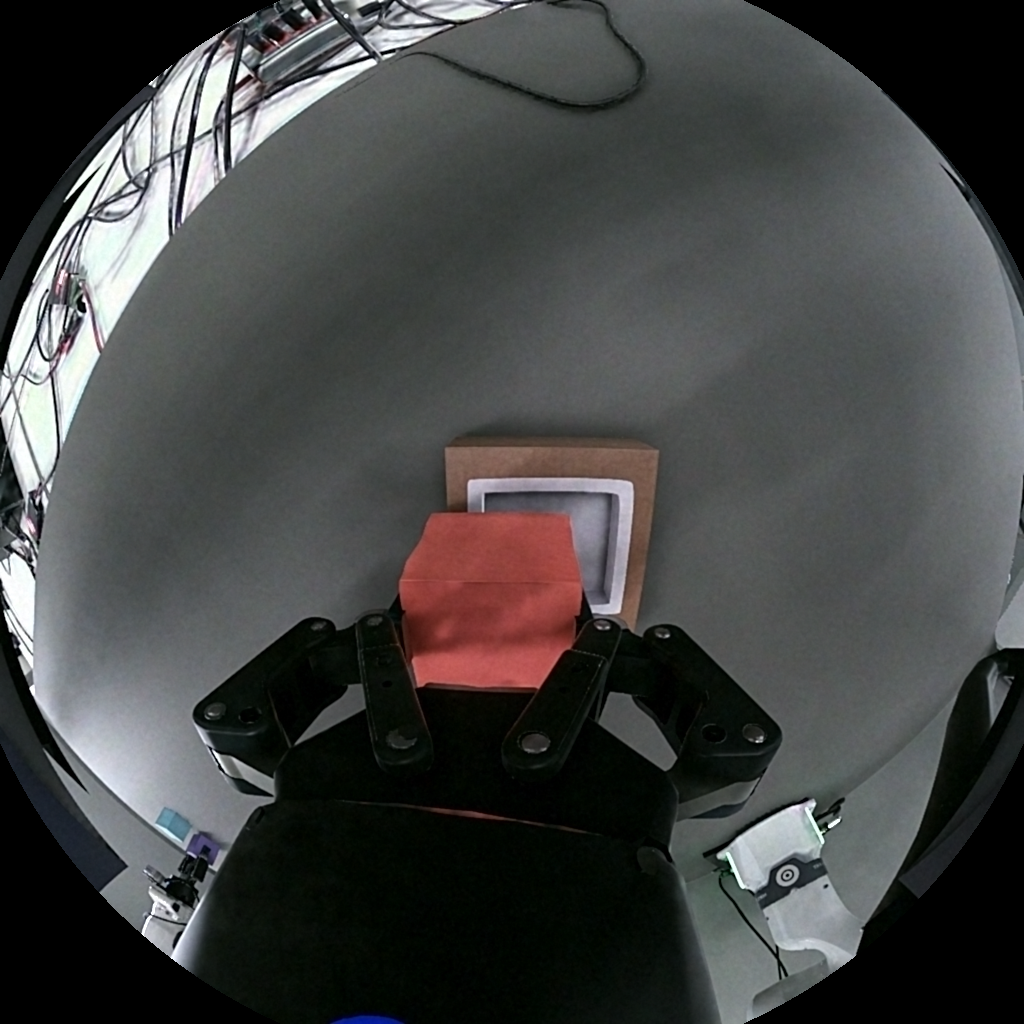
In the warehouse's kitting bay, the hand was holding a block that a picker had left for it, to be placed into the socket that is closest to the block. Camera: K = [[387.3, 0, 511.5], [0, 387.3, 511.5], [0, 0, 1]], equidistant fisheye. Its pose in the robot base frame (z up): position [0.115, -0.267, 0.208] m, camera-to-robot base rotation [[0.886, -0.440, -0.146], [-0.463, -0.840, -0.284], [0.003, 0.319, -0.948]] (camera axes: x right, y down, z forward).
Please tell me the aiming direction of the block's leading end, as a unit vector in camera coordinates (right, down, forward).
[0.01, -0.36, 0.93]
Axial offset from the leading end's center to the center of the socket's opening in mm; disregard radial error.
5.8 mm
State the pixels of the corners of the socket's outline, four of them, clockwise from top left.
(480, 490), (622, 491), (609, 604), (484, 606)
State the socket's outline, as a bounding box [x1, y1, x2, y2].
[480, 490, 622, 606]
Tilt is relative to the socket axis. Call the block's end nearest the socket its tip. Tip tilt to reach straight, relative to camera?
2° away from the camera.
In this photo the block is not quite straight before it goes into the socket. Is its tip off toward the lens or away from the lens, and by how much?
Toward the lens, 2°
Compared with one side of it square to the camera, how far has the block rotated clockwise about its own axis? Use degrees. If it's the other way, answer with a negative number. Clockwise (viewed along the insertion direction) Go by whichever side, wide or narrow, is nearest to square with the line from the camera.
-4
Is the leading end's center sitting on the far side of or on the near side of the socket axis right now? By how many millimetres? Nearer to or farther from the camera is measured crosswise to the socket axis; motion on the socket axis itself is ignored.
Far side, 4.8 mm
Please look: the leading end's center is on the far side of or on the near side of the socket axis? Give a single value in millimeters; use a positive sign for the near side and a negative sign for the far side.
-4.8
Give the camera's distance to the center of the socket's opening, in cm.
18.9 cm
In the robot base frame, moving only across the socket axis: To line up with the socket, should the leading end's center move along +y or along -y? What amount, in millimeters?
-y, 4.8 mm
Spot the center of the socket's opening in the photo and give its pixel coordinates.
(550, 552)
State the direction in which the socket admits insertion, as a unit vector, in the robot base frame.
[0.00, 0.00, -1.00]
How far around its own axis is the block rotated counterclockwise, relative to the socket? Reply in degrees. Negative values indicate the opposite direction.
0
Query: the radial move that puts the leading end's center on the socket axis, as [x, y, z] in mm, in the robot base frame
[24.2, -4.8, 0.0]
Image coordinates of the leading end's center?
(501, 570)
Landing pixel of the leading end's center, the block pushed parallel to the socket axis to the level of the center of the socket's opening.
(502, 565)
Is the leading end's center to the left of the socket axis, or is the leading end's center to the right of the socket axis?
Left
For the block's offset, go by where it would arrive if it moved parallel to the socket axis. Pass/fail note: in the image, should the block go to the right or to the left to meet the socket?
To the right
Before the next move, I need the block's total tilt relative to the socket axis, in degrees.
3°
